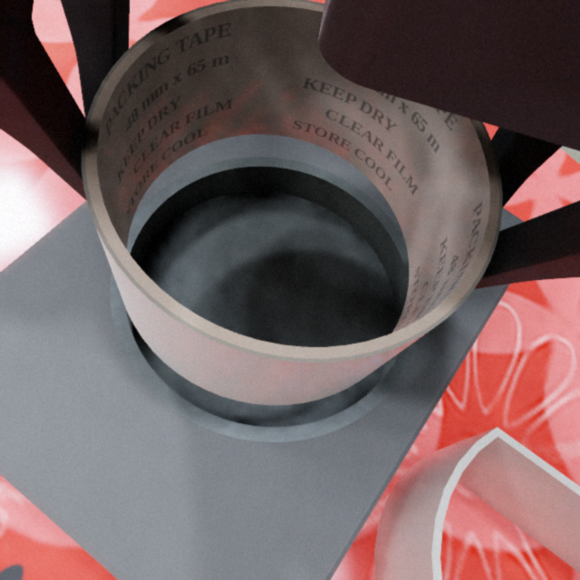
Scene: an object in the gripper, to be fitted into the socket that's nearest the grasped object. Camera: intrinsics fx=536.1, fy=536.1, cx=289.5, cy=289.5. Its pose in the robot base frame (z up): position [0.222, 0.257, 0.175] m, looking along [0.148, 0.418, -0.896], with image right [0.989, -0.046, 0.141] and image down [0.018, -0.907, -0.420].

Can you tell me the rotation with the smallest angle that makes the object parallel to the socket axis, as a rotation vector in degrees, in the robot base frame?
[-4, -1, 0]

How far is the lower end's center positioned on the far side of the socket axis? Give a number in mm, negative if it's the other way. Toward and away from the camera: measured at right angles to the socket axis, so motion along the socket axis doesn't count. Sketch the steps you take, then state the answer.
Lower end at (273, 252), socket at (272, 282)
Gap along the axis ≈ 17.8 mm
Pushed straight in, it lands at (266, 280)
Its miss has a component of 0.2 px to the far side
Scale that way ≈ 2.96 px/mm
Offset = 0.2 / 2.96 = 0.1 mm
Answer: 0.1

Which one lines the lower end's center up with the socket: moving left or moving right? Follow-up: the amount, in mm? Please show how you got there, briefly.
Lower end at (273, 252), socket at (272, 282)
Gap along the axis ≈ 17.8 mm
Pushed straight in, it lands at (266, 280)
Its miss has a component of 5.7 px left
Scale that way ≈ 3.31 px/mm
Offset = 5.7 / 3.31 = 1.7 mm
Answer: 1.7 mm right

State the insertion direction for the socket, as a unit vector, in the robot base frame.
[0.00, 0.00, -1.00]

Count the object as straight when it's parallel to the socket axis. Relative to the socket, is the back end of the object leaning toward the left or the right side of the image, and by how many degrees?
Toward the right side, 2 degrees

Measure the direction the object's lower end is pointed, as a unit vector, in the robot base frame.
[-0.02, 0.07, -1.00]

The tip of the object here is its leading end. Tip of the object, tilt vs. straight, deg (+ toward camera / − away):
-4°

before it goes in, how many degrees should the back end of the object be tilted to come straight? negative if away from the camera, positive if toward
-4°
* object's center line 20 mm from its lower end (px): (284, 216)
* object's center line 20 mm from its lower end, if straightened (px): (283, 211)
